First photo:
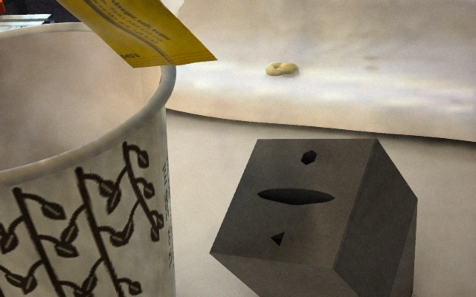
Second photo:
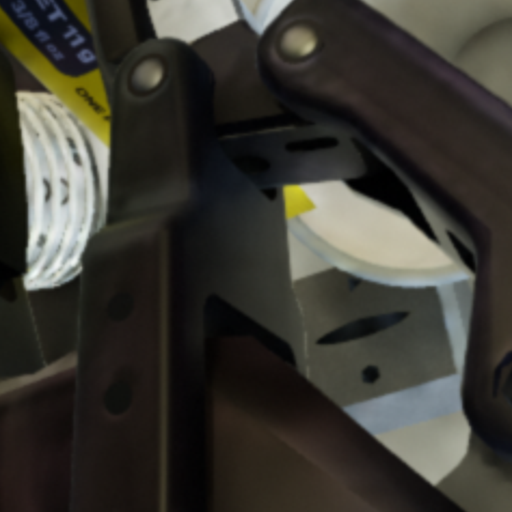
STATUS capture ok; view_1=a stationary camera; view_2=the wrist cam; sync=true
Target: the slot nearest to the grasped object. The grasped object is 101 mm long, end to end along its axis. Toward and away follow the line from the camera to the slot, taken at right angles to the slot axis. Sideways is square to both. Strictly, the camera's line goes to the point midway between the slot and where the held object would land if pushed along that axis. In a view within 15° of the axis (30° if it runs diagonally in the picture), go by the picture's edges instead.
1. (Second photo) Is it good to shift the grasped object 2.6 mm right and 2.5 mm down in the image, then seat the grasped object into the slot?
Not yet. Tilt the grasped object's back end 4.4° down in the image, pivoting on its leading end. Then make that move, and slide it straight in.
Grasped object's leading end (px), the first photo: [173, 65]
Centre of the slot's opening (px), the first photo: [294, 196]
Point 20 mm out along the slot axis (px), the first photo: [263, 161]
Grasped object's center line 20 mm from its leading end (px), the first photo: [121, 15]
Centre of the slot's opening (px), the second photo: [361, 327]
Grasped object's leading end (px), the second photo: [260, 228]
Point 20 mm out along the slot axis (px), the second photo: [339, 305]
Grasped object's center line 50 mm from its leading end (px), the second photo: [149, 105]
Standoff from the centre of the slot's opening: 67.9 mm
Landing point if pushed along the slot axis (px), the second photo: [352, 322]
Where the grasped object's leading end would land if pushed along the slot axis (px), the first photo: [298, 204]
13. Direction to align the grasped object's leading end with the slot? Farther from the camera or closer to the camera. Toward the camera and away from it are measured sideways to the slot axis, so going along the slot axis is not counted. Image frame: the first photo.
Farther
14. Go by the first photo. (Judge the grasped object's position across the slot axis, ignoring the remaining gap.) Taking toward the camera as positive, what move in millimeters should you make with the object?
-3.6 mm
